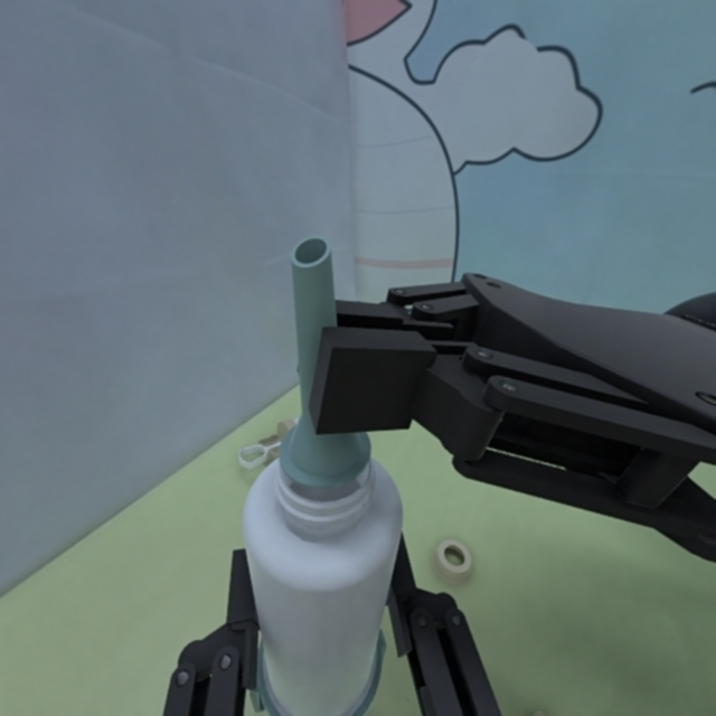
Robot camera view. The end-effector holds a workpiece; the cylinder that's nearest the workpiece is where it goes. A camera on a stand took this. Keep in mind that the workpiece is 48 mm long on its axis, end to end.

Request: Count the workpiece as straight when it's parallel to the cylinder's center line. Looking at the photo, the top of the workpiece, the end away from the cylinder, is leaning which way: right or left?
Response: left

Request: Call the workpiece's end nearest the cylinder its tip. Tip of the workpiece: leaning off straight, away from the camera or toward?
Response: Away

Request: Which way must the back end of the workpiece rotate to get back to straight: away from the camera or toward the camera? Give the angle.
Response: Away from the camera, 1.7°
